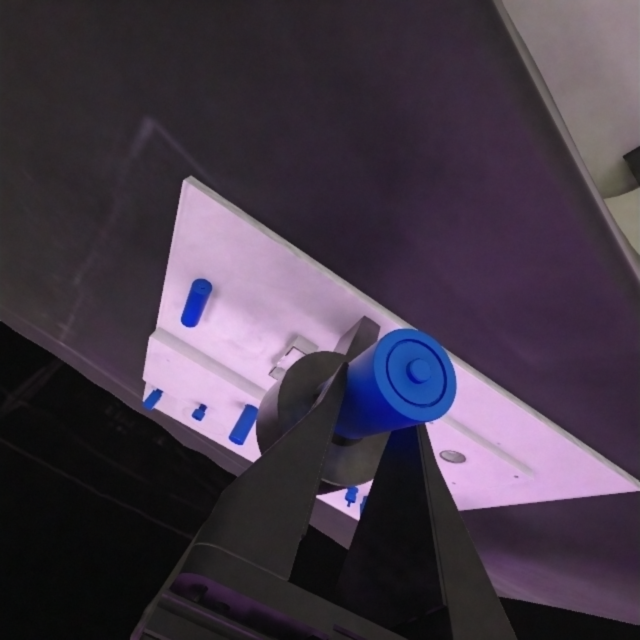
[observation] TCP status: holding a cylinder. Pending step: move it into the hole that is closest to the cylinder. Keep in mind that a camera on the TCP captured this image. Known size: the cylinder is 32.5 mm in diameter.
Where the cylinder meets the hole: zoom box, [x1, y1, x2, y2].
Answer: [240, 280, 490, 530]
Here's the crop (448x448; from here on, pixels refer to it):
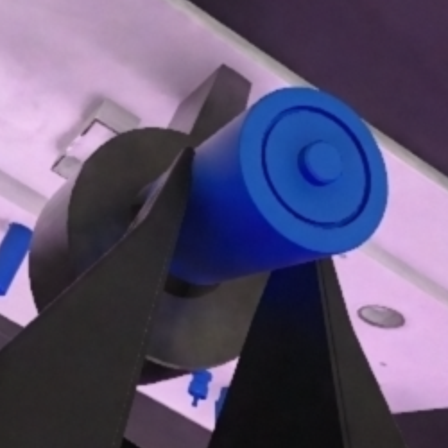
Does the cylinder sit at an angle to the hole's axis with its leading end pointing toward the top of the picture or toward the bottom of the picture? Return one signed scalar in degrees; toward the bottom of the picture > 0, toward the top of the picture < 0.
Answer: -2
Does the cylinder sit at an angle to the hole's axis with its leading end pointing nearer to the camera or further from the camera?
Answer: Further
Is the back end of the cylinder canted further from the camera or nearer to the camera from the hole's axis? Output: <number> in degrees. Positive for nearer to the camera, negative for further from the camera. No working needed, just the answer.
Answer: 13
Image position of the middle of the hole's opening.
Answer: (181, 235)
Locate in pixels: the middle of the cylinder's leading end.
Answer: (198, 222)
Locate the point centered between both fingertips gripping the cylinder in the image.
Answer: (245, 199)
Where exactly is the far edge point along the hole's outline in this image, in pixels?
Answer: (220, 210)
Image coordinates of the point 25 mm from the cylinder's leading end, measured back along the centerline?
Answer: (239, 202)
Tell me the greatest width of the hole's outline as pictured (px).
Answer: 125 px
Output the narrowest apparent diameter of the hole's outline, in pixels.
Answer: 98 px
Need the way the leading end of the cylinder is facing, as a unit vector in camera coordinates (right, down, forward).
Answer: [-0.31, 0.41, 0.86]
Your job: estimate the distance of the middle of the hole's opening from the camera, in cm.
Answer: 17.1 cm
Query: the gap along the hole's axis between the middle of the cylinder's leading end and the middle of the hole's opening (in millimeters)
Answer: 8 mm
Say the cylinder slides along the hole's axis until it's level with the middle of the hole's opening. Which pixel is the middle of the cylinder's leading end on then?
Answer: (184, 230)
